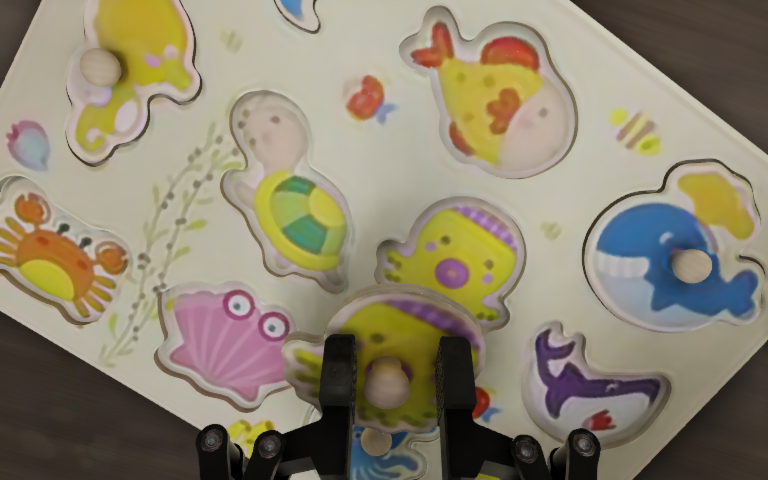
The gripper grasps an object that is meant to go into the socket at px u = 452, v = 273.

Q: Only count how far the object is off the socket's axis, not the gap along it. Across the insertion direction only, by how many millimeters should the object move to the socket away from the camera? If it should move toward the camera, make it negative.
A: -8.0 mm
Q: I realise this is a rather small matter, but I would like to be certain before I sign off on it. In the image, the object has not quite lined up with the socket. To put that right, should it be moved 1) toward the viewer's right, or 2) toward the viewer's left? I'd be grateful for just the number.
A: 1
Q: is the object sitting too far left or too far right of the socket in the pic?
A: too far left
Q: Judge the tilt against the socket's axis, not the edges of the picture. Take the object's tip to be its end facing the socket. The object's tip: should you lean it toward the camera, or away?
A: away
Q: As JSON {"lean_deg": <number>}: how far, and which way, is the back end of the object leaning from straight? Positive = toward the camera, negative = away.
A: {"lean_deg": -18}
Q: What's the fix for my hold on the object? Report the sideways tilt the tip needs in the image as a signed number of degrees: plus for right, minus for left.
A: -3°
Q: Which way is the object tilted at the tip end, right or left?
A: Right
